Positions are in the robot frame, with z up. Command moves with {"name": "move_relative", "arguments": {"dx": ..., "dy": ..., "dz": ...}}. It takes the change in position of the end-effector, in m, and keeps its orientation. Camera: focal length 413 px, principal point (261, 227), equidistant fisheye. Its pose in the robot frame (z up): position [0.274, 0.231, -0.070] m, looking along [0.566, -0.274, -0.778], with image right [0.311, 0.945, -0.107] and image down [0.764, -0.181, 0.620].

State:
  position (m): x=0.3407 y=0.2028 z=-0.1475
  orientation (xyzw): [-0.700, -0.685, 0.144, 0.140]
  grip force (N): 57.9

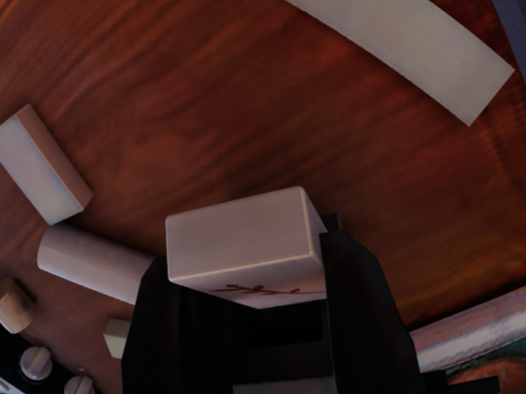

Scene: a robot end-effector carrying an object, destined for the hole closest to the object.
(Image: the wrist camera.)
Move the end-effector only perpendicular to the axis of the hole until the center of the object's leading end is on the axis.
{"name": "move_relative", "arguments": {"dx": 0.0038, "dy": -0.0106, "dz": 0.0101}}
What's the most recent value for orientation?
[-0.700, -0.685, 0.144, 0.140]
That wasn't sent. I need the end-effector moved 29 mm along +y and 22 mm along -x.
{"name": "move_relative", "arguments": {"dx": -0.0220, "dy": 0.0290, "dz": 0.0000}}
